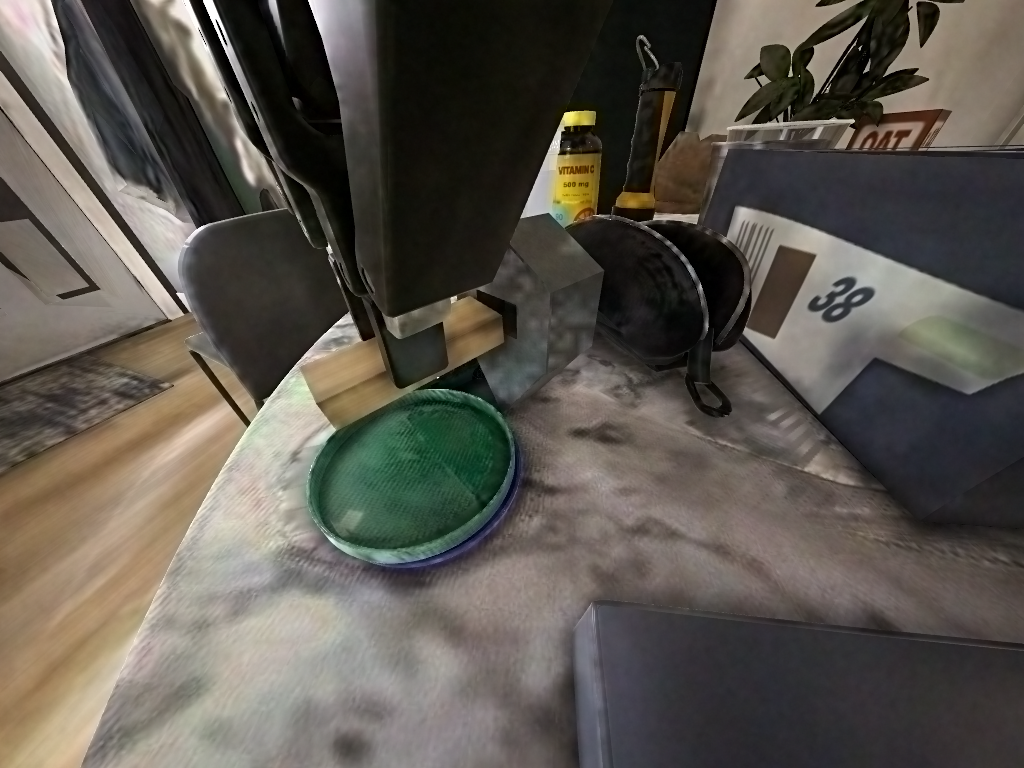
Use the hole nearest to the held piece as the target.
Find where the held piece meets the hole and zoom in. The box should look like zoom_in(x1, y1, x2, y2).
zoom_in(210, 200, 540, 530)
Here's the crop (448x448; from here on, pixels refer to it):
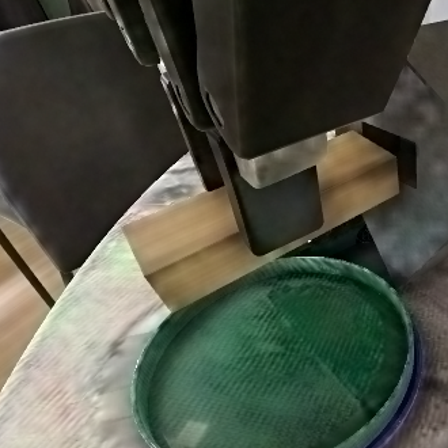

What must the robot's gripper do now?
Swing the held piece's tail end 2.1 deg up in the image and 6.1 deg towards the camera, pivoting on its leading end. Roll it 3.0 deg counterclockwise, as seen from its tail end. Shift the held piece 6.3 mm towards the camera. Then guide it straight in.

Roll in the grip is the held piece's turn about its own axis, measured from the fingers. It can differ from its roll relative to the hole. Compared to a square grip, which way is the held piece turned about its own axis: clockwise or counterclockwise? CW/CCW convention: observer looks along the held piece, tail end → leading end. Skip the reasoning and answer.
Counterclockwise

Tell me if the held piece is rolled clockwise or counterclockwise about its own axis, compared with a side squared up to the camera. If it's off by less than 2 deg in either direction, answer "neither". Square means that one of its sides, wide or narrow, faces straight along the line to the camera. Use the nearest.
Clockwise
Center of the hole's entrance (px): [388, 154]
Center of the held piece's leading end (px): [376, 160]
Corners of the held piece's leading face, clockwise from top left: [352, 129], [397, 155], [400, 193], [358, 165]
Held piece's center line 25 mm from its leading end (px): [313, 190]
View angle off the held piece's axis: 62.6 deg
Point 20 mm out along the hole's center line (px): [340, 174]
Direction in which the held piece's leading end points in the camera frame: [0.77, -0.47, 0.43]
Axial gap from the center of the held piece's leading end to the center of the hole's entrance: 1.4 mm
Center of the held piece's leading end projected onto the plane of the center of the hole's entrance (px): [379, 159]
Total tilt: 6.5 deg
